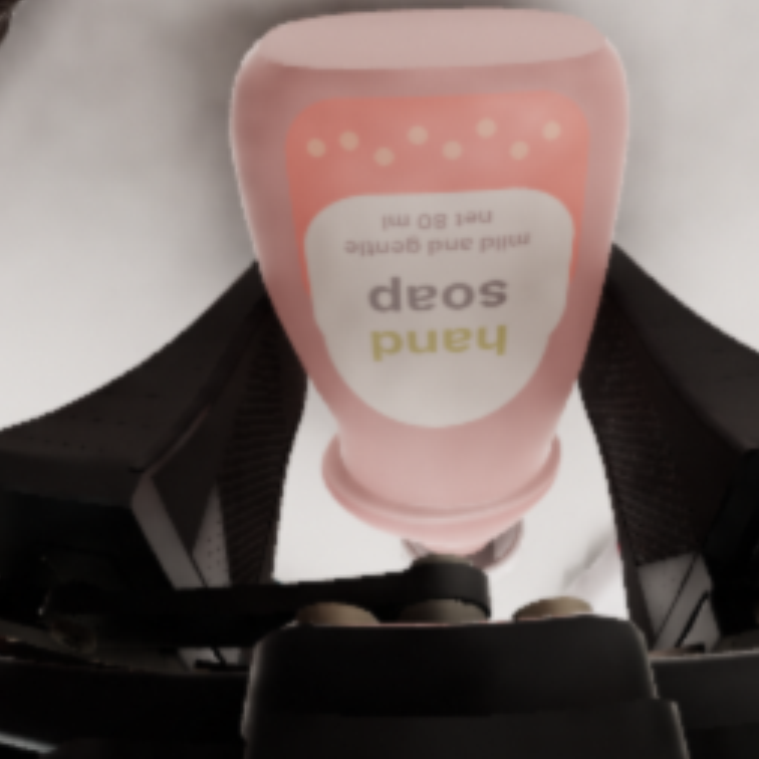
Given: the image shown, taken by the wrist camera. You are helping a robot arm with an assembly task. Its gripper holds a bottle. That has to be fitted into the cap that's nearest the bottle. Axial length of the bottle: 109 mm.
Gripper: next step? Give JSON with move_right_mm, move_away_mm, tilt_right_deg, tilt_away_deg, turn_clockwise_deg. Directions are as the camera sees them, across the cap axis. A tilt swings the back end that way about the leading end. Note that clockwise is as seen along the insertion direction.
{"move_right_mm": 1.6, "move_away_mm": 1.3, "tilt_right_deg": 0, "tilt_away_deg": 1, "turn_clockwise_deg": 0}
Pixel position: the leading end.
[454, 520]
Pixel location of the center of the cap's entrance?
[461, 524]
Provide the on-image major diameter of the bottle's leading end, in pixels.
86 px
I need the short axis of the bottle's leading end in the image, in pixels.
68 px
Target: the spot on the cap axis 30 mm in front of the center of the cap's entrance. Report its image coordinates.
[463, 442]
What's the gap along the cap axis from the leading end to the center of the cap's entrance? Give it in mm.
3 mm
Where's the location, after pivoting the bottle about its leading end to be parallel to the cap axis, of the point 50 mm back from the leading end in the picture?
[455, 362]
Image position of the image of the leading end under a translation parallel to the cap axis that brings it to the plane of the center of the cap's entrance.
[454, 528]
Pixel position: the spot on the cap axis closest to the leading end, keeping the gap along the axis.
[461, 516]
